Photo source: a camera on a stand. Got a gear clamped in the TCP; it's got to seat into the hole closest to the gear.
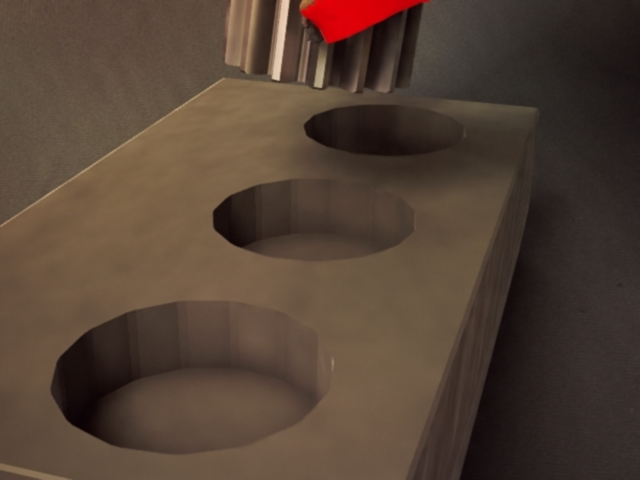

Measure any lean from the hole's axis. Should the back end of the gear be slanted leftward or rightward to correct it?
It should be slanted leftward.
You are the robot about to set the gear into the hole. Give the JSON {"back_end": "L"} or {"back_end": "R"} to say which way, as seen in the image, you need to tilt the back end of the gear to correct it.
{"back_end": "L"}
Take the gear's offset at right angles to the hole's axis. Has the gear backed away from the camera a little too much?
Yes
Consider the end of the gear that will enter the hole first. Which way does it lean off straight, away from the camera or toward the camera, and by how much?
Toward the camera, 5°
